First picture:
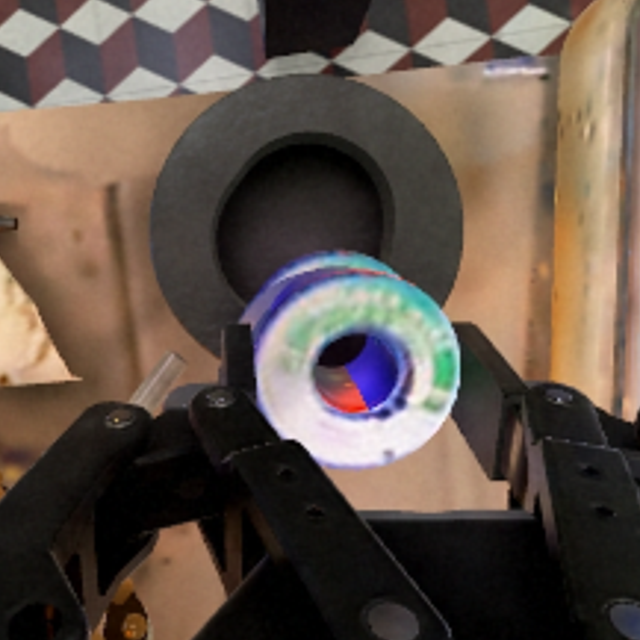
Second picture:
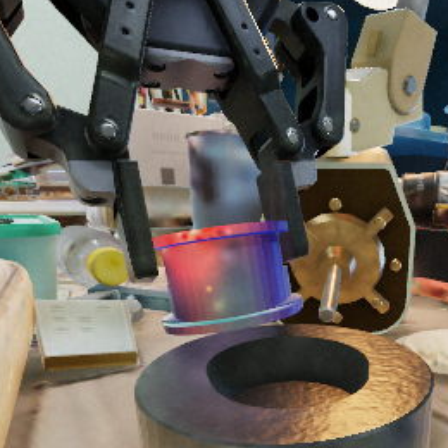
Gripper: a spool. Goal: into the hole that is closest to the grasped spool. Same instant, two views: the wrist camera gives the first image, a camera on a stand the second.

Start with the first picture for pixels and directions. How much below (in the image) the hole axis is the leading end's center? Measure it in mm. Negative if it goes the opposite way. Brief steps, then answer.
Leading end at (325, 348), hole at (304, 229)
Gap along the axis ≈ 8.4 mm
Pushed straight in, it lands at (323, 344)
Its miss has a component of 115.1 px toward the bottom of the picture
Scale that way ≈ 3.29 px/mm
Offset = 115.1 / 3.29 = 35.0 mm
Answer: 35.0
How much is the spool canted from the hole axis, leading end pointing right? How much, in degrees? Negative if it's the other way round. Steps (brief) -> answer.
Leading end at (325, 348)
30 mm back along its center line: (346, 388)
If it were straight, that would be at (336, 365)
The difference has a component of 10.4 px right
At about 4.14 px/mm, that's 10.4 / 4.14 = 2.5 mm
Its back end leans asin(2.5 / 30) = 5° that way, so its leading end points left
Answer: -5
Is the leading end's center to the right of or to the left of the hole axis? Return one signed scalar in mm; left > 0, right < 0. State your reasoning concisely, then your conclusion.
Leading end at (325, 348), hole at (304, 229)
Gap along the axis ≈ 8.4 mm
Pushed straight in, it lands at (323, 344)
Its miss has a component of 19.6 px right
Scale that way ≈ 3.31 px/mm
Offset = 19.6 / 3.31 = 5.9 mm
Answer: -5.9
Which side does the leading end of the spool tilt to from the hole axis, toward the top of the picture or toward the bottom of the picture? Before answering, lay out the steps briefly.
Leading end at (325, 348)
30 mm back along its center line: (346, 388)
If it were straight, that would be at (336, 365)
The difference has a component of 23.2 px toward the bottom of the picture
At about 4.1 px/mm, that's 23.2 / 4.1 = 5.7 mm
Its back end leans asin(5.7 / 30) = 11° that way, so its leading end points toward the top of the picture
Answer: up
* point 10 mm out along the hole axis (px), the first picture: (305, 228)
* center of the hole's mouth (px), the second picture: (290, 365)
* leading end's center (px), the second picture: (236, 318)
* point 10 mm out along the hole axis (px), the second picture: (290, 337)
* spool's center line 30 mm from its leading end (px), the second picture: (221, 241)
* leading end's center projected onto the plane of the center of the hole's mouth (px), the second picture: (237, 338)
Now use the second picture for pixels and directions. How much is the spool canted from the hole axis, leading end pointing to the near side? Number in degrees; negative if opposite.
8
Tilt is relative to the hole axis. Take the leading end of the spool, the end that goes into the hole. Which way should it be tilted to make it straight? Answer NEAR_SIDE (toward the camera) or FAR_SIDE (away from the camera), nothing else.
FAR_SIDE
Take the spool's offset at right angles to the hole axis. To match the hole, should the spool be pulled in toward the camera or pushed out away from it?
Pulled in
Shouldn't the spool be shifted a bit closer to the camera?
Yes
